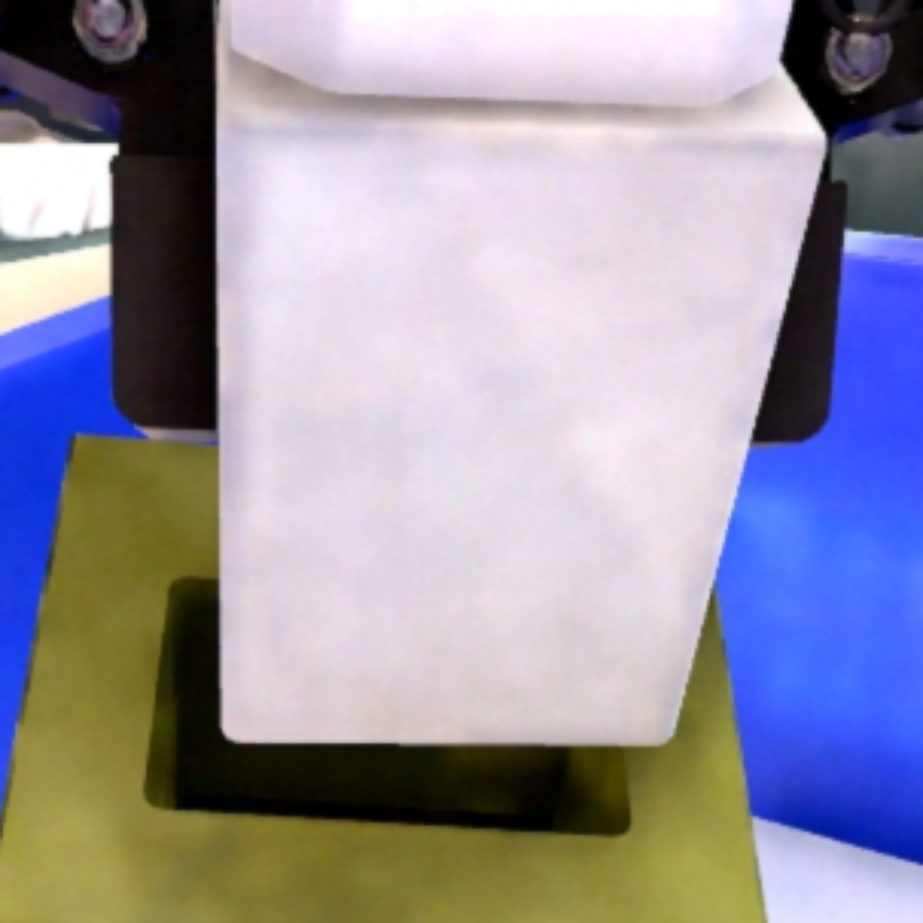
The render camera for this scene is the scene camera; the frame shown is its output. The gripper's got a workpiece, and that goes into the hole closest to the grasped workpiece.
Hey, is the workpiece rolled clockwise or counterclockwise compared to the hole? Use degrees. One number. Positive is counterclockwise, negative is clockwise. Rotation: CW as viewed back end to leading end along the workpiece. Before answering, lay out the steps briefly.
Across its leading end, its midline runs from [222, 658] to [649, 662]
Matched to the hole, that would run from [222, 649] to [651, 671]
So it's rolled about 4° counterclockwise
So: 4

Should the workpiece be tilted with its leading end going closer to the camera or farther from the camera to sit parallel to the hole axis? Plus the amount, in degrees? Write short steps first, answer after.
If it were straight, the workpiece would be seen about 43° from end-on
It's seen about 52° from end-on
Its back end leans 52 - 43 = 9° farther from the camera, so its leading end points closer to the camera
So: 9° farther

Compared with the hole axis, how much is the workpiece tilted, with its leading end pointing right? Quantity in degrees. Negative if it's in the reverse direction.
2

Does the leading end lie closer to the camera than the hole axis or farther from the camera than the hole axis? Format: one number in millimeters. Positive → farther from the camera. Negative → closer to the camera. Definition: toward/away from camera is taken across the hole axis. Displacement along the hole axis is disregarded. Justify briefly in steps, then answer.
Leading end at [438, 660], hole at [390, 700]
Gap along the axis ≈ 6.5 mm
Pushed straight in, it lands at [429, 710]
Its miss has a component of 4.2 px closer to the camera
Scale that way ≈ 8.44 px/mm
Offset = 4.2 / 8.44 = 0.5 mm
So: -0.5

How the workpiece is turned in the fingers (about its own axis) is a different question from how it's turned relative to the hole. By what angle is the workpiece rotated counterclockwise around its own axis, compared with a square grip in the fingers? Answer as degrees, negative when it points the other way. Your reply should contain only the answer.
0

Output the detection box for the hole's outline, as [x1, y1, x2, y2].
[141, 575, 633, 838]

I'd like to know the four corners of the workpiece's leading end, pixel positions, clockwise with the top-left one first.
[222, 579], [627, 584], [674, 750], [221, 748]

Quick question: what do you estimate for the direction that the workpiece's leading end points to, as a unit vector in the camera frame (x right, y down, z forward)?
[-0.06, 0.69, 0.72]

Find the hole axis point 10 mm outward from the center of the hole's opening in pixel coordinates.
[401, 621]

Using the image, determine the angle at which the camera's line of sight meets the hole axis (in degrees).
42

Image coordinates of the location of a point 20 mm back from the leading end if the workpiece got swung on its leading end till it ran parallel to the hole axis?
[468, 479]
